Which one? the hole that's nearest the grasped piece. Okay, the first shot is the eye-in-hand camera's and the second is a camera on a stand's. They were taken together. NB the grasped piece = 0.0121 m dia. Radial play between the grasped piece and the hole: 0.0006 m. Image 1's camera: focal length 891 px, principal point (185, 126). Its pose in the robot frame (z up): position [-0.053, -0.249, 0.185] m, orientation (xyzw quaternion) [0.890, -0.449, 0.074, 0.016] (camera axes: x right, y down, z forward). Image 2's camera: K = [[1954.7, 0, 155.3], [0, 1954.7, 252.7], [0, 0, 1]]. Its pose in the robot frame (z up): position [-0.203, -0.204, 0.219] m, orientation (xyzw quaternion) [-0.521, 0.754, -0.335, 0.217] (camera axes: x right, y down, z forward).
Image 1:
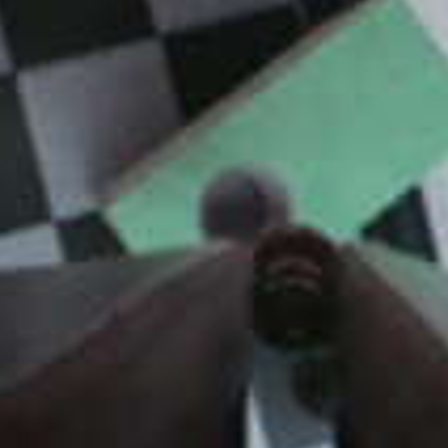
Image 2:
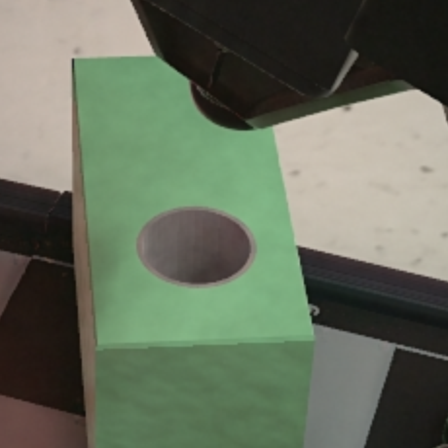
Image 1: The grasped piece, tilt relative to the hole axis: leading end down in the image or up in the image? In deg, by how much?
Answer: 4° up
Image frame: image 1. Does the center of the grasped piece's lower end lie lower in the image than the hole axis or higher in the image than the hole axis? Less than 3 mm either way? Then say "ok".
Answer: lower
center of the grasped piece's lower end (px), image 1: (292, 274)
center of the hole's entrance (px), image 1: (245, 214)
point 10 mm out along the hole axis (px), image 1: (261, 219)
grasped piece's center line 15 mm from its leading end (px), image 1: (293, 305)
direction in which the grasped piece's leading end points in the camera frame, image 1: [0.12, -0.04, 0.99]
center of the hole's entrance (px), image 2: (196, 246)
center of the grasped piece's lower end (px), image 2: (244, 88)
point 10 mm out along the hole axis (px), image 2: (199, 184)
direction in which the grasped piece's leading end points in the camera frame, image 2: [0.05, 0.53, 0.85]
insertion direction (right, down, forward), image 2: [-0.02, 0.73, 0.68]
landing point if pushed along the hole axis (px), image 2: (232, 264)
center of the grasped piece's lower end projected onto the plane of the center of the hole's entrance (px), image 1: (243, 251)
